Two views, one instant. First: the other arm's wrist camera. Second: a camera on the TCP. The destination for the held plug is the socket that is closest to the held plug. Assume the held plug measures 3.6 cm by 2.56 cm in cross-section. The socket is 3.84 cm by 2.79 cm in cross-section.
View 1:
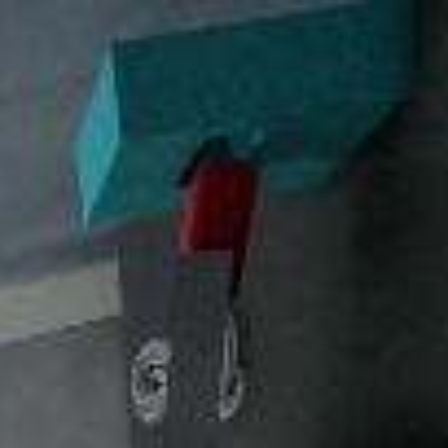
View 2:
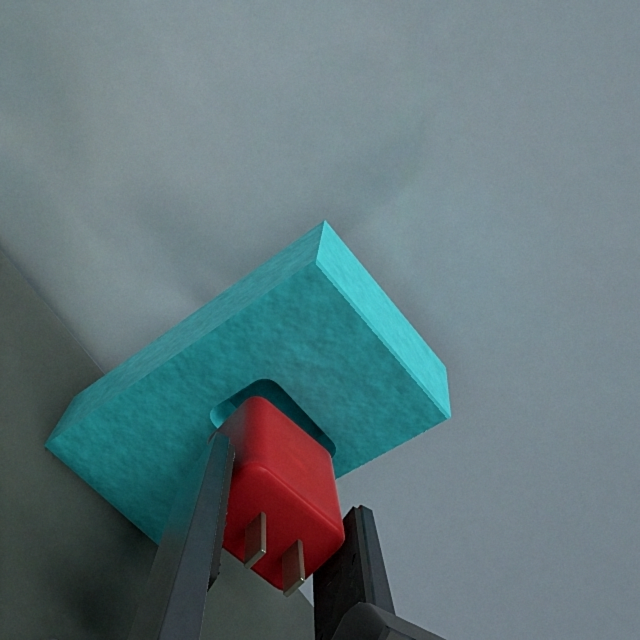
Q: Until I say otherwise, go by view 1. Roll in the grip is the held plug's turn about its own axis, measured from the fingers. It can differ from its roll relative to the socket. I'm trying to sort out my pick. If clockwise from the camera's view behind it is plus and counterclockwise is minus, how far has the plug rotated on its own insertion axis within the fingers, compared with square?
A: 12°

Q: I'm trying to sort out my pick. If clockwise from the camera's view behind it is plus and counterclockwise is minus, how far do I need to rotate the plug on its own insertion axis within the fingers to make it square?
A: -12°

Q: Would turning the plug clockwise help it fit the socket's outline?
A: Yes.

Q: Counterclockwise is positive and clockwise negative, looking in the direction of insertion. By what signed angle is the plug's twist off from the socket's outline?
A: +8°

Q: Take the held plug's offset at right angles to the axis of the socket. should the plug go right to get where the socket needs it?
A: no

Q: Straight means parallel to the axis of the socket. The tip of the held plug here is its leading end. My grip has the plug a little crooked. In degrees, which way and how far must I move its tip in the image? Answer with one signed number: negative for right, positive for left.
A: 15°

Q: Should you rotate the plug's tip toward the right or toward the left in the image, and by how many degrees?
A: Toward the left, 15°

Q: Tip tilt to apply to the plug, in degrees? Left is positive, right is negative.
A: +15°

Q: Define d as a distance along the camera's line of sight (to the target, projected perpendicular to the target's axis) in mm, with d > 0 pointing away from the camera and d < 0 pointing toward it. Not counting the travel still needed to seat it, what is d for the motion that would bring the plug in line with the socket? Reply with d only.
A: 0.6

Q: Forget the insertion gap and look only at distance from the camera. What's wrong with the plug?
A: Too close to the camera.

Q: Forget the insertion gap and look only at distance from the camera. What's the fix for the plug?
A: Move it away from the camera.
